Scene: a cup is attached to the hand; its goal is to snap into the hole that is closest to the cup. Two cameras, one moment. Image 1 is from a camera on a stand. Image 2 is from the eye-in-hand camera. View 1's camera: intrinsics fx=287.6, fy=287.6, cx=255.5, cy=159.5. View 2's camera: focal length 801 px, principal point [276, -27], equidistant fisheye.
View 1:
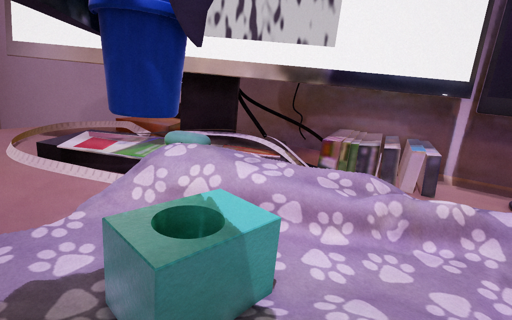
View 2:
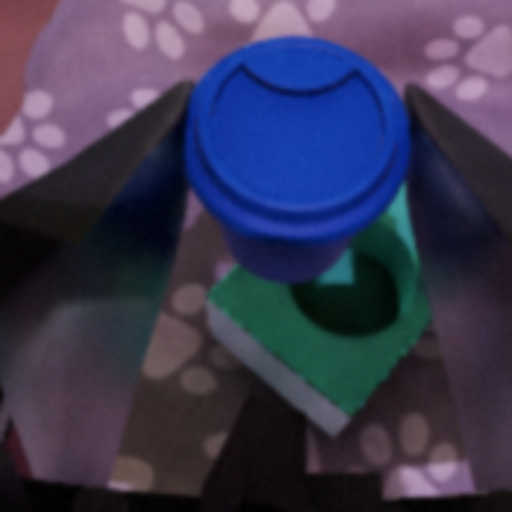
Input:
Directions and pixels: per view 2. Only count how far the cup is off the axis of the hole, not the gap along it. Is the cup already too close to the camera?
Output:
Yes
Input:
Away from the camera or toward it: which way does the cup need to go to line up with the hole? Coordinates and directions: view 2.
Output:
away
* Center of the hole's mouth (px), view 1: [189, 220]
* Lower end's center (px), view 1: [144, 114]
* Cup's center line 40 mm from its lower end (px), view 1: [145, 11]
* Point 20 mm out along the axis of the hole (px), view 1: [190, 180]
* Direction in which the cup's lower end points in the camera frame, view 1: [-0.10, 0.97, 0.24]
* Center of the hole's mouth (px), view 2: [352, 274]
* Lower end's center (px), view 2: [286, 223]
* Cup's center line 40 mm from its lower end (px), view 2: [296, 131]
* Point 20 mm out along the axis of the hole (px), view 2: [361, 249]
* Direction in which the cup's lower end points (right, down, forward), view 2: [-0.03, 0.64, 0.77]
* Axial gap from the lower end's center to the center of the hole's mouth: 48.9 mm
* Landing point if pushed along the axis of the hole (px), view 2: [279, 290]
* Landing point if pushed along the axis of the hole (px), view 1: [145, 219]
